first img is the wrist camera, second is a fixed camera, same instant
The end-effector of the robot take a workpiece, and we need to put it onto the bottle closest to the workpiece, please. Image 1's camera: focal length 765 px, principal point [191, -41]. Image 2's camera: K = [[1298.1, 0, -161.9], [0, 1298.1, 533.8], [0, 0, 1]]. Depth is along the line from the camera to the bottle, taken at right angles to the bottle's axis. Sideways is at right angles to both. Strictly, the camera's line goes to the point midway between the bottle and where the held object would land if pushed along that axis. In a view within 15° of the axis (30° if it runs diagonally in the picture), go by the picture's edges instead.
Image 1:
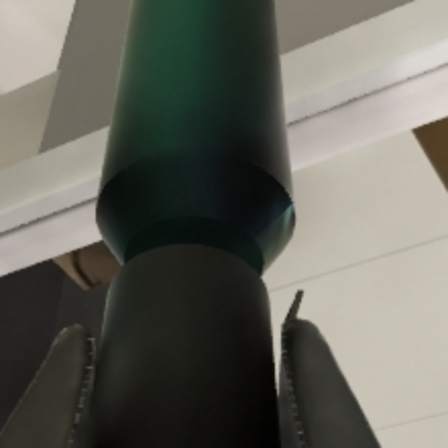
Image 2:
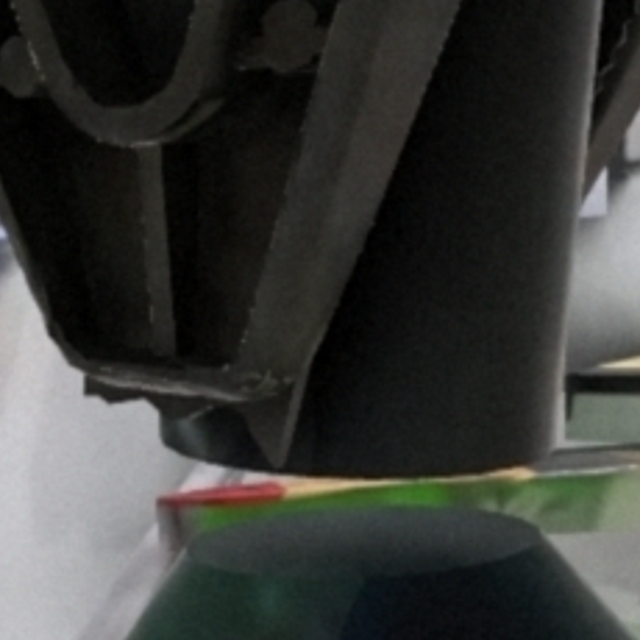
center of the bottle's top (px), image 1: [193, 262]
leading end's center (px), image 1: [188, 303]
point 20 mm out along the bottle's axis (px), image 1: [187, 416]
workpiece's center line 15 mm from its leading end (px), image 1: [183, 416]
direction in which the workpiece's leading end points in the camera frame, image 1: [0.03, -0.43, 0.90]
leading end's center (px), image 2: [347, 436]
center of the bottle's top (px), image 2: [355, 537]
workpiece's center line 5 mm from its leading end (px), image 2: [352, 349]
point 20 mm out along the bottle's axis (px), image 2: [336, 181]
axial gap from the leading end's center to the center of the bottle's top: 5.8 mm
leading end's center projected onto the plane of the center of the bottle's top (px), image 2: [352, 535]
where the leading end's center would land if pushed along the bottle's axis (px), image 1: [190, 264]
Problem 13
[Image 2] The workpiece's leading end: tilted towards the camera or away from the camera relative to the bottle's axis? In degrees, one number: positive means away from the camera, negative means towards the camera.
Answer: 4
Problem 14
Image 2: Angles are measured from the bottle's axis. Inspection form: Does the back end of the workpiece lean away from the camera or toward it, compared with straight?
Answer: The back end leans 4° toward the camera.
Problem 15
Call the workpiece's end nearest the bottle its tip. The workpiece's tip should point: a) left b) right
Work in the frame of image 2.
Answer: b
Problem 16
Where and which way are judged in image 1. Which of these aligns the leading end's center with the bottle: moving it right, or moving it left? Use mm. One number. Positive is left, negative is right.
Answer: -0.5
